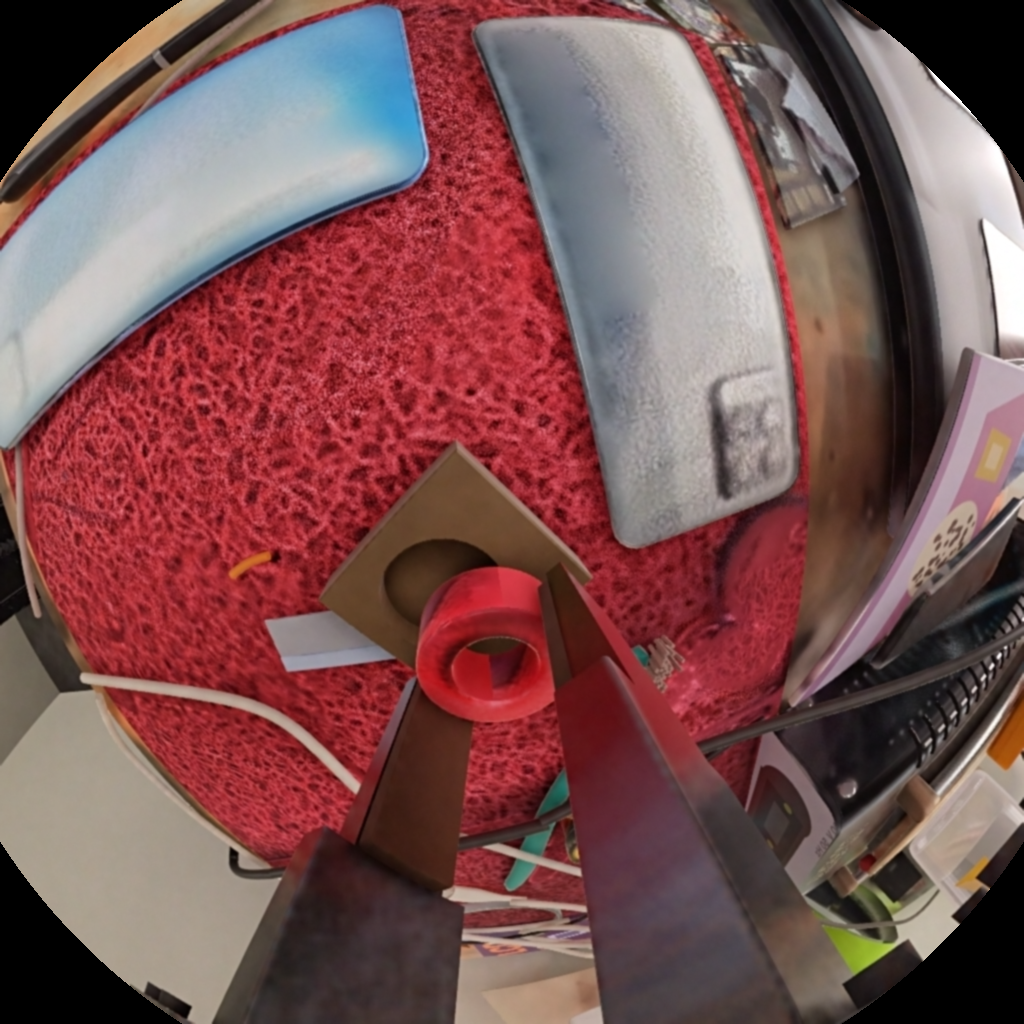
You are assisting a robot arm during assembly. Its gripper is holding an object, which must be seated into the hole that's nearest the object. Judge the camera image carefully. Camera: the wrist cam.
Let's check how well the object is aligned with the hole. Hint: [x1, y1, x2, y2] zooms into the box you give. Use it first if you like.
[280, 400, 680, 800]
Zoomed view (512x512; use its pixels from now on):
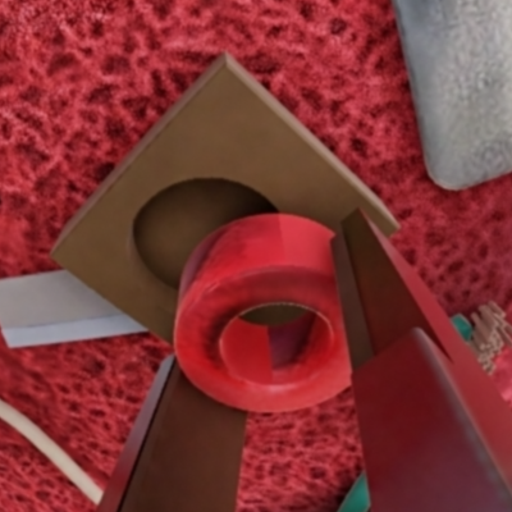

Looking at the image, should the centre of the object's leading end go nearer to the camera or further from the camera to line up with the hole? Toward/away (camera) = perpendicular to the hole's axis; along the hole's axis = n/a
Nearer

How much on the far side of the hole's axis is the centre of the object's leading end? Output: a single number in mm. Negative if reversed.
1.4

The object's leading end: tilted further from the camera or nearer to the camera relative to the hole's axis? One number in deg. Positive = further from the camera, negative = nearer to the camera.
-4

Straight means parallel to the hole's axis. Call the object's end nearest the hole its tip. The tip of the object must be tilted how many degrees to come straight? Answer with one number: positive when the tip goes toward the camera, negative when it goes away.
-4°

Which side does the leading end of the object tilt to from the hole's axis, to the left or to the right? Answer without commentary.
Right

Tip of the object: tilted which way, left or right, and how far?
3° to the right

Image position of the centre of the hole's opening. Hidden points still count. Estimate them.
(209,254)

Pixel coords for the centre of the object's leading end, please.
(270,289)

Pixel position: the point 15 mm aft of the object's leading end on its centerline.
(277,348)

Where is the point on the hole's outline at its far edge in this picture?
(218,321)

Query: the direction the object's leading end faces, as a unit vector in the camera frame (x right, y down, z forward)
[-0.11, -0.37, 0.92]

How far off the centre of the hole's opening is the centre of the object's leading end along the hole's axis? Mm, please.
11.9 mm

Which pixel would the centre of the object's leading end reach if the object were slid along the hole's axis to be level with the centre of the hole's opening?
(263,255)

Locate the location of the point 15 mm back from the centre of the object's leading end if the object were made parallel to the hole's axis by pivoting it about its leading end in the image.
(281,343)

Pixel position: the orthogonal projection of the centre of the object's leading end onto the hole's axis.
(209,288)

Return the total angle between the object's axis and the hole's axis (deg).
5°
